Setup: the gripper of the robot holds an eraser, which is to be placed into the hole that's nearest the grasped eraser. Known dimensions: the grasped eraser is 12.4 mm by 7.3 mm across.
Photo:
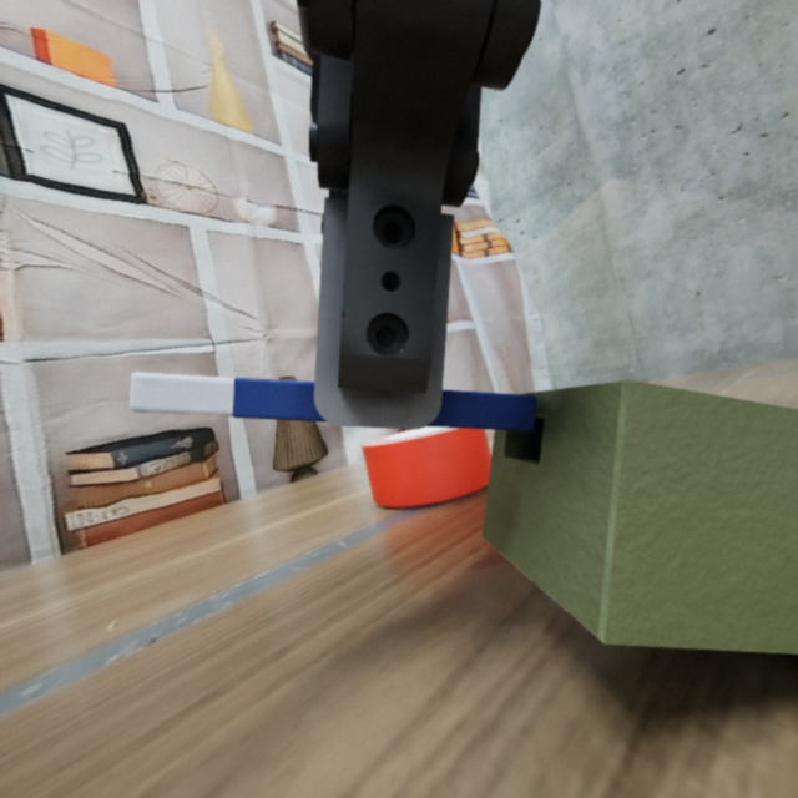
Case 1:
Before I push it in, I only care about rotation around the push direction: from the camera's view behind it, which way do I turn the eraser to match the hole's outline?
Counterclockwise
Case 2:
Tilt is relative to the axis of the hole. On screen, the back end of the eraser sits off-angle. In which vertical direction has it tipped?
Down
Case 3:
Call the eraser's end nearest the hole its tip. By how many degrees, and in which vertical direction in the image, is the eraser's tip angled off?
5° up
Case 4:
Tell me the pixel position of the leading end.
[521, 411]
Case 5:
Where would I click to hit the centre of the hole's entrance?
[522, 436]
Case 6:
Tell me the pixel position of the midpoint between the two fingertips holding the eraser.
[374, 383]
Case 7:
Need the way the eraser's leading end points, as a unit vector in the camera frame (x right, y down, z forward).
[0.99, 0.06, 0.15]
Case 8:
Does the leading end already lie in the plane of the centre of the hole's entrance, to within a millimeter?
yes
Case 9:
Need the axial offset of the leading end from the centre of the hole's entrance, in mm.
0.8
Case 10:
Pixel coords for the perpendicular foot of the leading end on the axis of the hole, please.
[519, 435]
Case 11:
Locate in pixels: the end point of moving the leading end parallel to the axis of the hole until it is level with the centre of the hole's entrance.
[525, 412]
